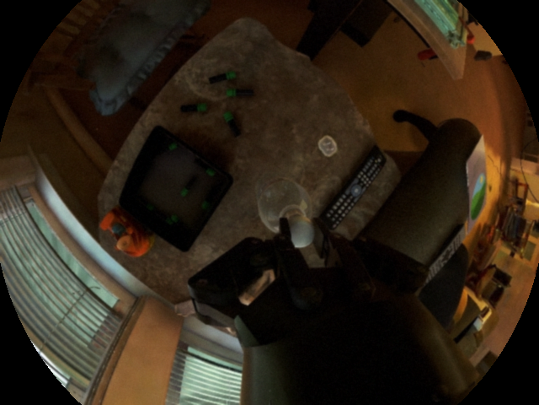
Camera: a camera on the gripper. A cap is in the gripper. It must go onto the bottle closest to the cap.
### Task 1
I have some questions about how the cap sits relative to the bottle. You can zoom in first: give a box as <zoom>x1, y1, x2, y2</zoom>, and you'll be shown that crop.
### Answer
<zoom>250, 190, 350, 290</zoom>
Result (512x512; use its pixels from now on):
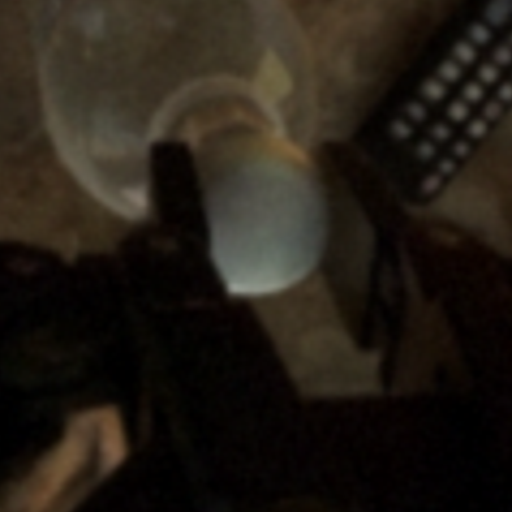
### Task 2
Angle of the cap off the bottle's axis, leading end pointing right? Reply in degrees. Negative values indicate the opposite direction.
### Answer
6
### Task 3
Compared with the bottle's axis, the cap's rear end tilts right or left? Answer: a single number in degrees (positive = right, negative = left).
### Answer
-6
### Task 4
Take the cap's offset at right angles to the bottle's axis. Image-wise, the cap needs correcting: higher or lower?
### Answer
Higher
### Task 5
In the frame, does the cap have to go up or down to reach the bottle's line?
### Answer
It has to go up in the frame.
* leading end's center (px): (249, 205)
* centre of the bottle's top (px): (234, 168)
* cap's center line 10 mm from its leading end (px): (259, 226)
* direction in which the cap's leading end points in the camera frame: [-0.01, -0.22, 0.98]
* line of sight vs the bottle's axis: 25°
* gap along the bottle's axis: 9.4 mm
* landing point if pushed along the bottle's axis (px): (237, 185)
